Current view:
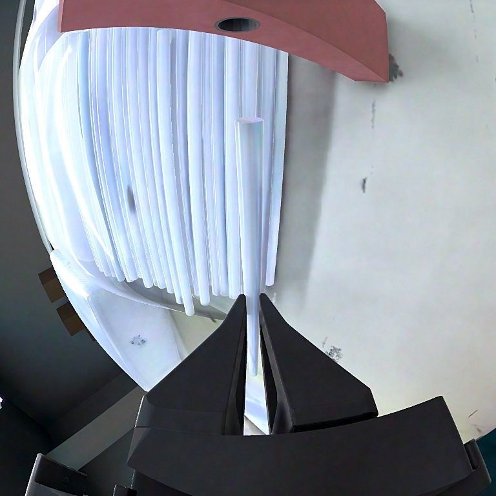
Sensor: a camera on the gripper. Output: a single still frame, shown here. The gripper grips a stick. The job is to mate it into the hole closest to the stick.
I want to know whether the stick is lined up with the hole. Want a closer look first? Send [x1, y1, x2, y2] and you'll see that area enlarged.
[110, 0, 360, 250]
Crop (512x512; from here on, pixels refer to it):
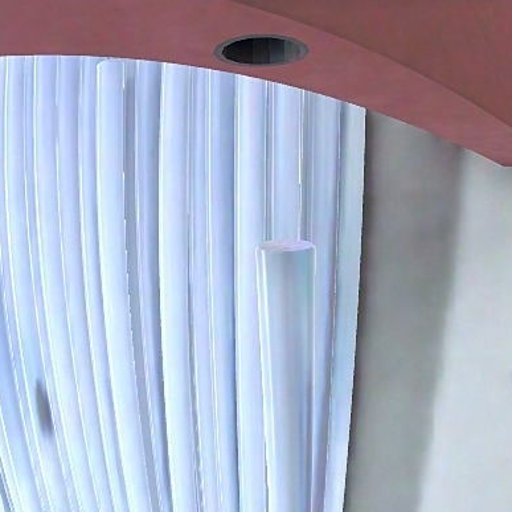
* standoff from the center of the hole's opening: 24.7 mm
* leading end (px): (285, 244)
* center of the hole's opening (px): (261, 51)

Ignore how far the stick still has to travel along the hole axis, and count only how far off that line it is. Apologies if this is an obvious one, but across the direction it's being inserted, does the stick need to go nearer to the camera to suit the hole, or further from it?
nearer

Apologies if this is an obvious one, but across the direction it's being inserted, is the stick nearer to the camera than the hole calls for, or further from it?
further

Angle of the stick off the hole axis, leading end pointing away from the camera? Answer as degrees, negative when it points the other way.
-15

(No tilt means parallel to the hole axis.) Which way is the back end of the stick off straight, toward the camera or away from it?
Away from the camera, by 15°.

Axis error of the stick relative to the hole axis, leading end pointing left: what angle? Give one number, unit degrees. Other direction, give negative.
1
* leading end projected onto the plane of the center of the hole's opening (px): (282, 71)
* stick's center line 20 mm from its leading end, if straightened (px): (287, 389)
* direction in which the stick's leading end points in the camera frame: [-0.02, -0.72, -0.70]
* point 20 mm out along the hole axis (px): (264, 205)
